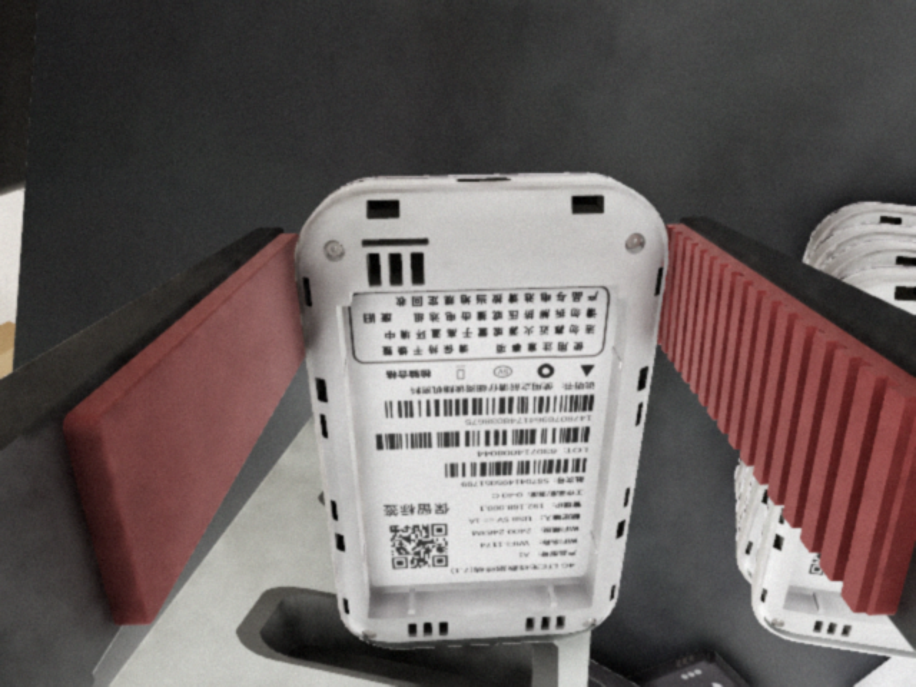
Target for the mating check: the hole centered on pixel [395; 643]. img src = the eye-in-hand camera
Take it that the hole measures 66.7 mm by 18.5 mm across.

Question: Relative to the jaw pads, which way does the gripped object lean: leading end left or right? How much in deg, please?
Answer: 1° left

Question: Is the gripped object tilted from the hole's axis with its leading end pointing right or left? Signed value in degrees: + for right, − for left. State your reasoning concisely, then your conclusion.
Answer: Leading end at (477, 630)
50 mm back along its center line: (479, 465)
If it were straight, that would be at (481, 462)
The difference has a component of 2.7 px left
At about 4.86 px/mm, that's 2.7 / 4.86 = 0.6 mm
Its back end leans asin(0.6 / 50) = 1° that way, so its leading end points right
So: 1

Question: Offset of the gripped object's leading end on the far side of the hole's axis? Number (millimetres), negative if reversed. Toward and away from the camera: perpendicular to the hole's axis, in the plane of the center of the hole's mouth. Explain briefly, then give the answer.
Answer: Leading end at (477, 630), hole at (395, 643)
Gap along the axis ≈ 2.9 mm
Pushed straight in, it lands at (477, 638)
Its miss has a component of 2.4 px away from the camera
Scale that way ≈ 3.53 px/mm
Offset = 2.4 / 3.53 = 0.7 mm
So: 0.7

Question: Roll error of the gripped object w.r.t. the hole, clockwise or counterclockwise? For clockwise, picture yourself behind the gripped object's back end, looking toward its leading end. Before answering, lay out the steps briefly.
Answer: Across its leading end, its midline runs from (379, 635) to (574, 625)
Matched to the hole, that would run from (384, 612) to (575, 648)
So it's rolled about 16° counterclockwise
So: Counterclockwise

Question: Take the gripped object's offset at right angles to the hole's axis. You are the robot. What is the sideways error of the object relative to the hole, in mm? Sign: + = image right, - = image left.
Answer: +19.6 mm

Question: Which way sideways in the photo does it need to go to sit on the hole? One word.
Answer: left

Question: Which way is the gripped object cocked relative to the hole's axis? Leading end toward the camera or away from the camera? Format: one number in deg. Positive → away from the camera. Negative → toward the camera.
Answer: 1
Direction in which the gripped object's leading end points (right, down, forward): [0.01, 0.88, 0.48]
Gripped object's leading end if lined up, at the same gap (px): (395, 635)
